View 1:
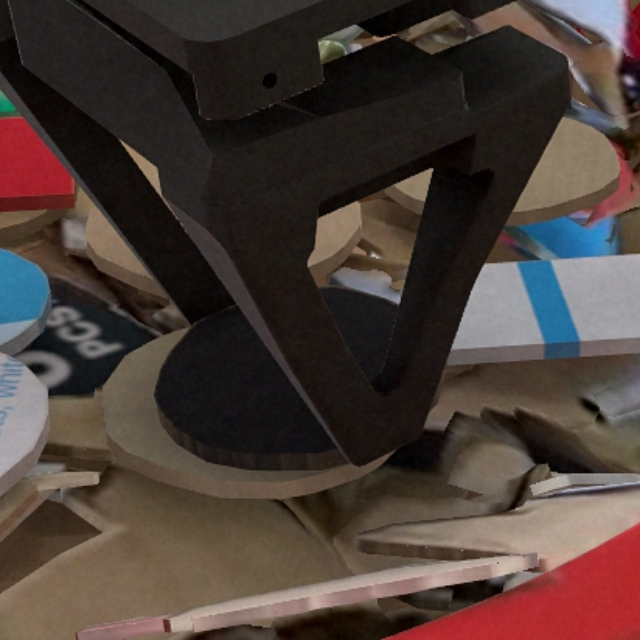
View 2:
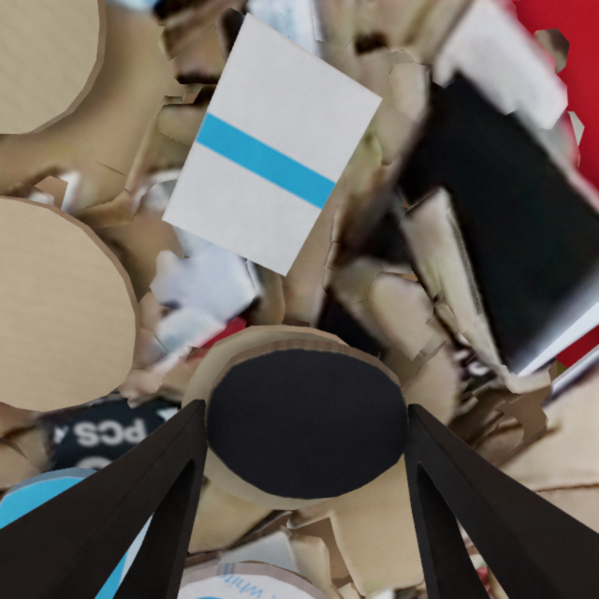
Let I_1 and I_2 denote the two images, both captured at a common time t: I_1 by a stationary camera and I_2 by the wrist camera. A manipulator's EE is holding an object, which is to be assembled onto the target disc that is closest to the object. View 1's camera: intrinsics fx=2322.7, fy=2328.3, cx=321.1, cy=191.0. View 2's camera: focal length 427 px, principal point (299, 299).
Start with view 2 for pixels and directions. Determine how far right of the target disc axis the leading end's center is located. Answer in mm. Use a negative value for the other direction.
+6.4
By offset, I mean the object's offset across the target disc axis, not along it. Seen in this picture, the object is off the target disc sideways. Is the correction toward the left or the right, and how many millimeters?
Toward the left, 6.4 mm
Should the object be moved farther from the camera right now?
Yes
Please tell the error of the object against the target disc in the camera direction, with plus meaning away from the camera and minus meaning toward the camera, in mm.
-5.3 mm
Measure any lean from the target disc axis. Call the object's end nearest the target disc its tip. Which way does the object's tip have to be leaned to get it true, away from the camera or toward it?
Away
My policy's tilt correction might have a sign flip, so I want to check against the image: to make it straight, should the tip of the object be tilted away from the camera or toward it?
The tip should be tilted away from the camera.
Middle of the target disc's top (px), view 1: (260, 392)
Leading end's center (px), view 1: (300, 383)
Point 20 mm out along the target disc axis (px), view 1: (256, 299)
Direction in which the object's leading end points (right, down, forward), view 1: [0.12, 0.86, 0.50]
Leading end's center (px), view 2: (306, 420)
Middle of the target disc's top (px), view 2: (283, 426)
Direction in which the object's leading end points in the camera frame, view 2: [0.03, -0.46, 0.89]
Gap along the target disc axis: 3.6 mm
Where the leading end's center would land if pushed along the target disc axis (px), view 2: (306, 412)
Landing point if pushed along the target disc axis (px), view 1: (300, 399)
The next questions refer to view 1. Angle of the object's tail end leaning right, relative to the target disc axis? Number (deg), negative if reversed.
-6
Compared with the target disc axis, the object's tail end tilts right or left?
Left
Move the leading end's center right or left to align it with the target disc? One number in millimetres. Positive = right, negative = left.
-7.6
